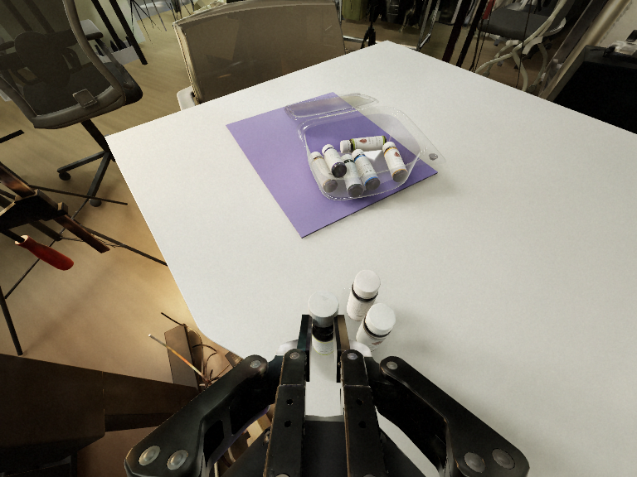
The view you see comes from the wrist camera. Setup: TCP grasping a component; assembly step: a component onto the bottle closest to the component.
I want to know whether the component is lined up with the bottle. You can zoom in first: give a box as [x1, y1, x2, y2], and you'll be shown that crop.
[260, 270, 360, 370]
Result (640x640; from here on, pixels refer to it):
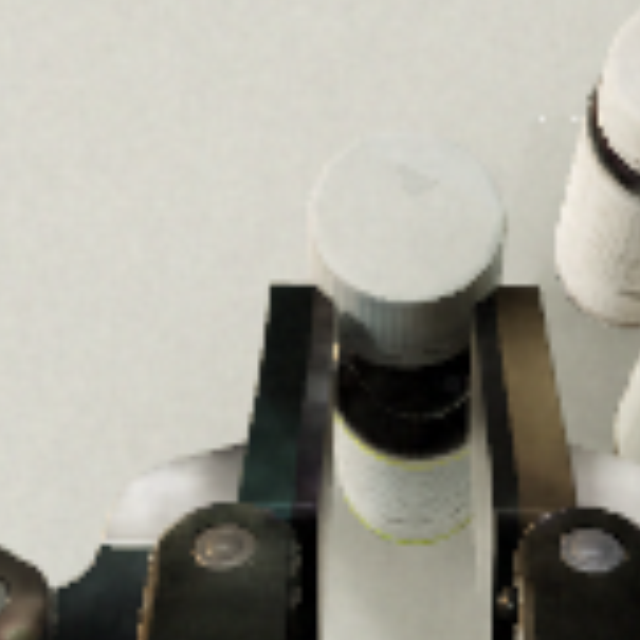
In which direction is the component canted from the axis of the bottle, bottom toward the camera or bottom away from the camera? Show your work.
If it were straight, the component would be seen about 18° from end-on
It's seen about 29° from end-on
Its upper end leans 29 - 18 = 11° away from the camera, so its bottom points toward the camera
Answer: Toward
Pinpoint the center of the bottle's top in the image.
(417, 341)
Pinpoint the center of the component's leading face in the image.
(403, 277)
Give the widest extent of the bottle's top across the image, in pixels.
134
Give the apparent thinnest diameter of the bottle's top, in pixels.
130
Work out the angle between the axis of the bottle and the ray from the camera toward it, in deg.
16
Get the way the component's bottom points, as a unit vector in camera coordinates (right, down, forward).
[-0.01, 0.72, 0.69]
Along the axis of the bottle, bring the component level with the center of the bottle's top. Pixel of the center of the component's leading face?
(403, 334)
